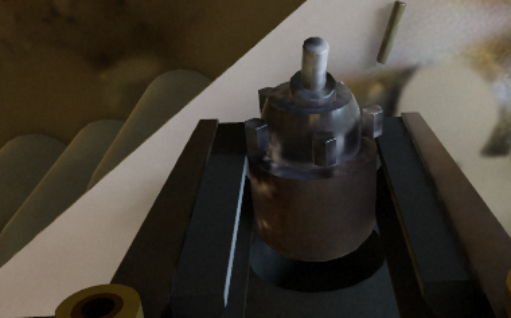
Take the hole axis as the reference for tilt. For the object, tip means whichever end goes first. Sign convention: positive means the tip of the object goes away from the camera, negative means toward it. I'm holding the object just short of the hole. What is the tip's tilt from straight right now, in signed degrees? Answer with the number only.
6
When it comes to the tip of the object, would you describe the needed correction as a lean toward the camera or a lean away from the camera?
Toward
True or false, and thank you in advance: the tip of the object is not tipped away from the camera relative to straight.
False
